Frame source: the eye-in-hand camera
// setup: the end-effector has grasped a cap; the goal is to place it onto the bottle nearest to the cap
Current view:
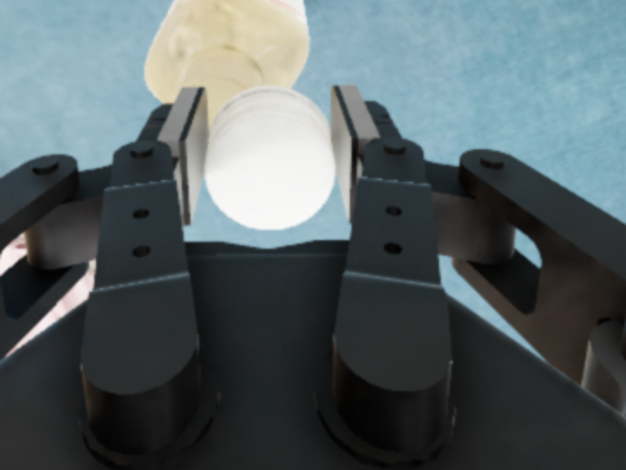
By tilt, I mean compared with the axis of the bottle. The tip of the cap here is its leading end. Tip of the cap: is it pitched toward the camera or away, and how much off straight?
Away, 8°

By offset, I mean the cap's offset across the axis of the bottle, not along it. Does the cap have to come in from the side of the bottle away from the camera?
No

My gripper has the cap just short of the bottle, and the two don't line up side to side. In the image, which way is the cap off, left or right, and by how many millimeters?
Right, 17.9 mm

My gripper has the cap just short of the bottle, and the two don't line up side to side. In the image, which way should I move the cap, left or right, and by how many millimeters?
Left, 17.9 mm

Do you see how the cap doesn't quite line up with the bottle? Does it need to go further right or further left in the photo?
It needs to go further left.
